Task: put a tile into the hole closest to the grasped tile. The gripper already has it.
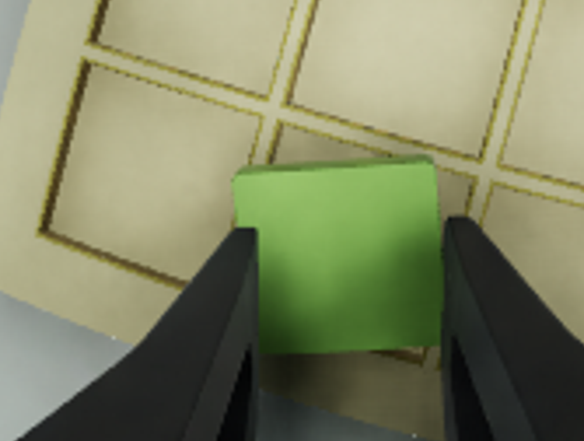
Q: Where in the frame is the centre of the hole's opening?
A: (349, 244)

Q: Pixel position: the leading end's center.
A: (343, 252)

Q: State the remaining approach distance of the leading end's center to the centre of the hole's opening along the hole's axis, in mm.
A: Can't tell exactly from nearly end-on: about 0 to 10 mm. A look from the side would settle it.

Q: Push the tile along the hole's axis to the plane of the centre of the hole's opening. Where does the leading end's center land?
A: (347, 246)

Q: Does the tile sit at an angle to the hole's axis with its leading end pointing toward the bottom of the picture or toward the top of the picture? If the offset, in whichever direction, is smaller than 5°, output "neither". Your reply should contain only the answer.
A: up

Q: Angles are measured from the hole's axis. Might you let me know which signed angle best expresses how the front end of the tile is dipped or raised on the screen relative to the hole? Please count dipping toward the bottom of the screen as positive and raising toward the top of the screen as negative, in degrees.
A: -12°

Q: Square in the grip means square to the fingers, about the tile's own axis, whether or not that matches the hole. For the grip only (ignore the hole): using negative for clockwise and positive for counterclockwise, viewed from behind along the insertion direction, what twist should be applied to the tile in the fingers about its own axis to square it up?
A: -6°

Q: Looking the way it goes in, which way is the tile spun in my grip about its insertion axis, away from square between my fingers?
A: Counterclockwise

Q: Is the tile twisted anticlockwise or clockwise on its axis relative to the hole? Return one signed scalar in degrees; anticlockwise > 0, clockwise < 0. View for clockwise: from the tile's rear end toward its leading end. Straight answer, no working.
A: 20

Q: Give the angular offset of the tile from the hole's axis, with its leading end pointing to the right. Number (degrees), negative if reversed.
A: -3
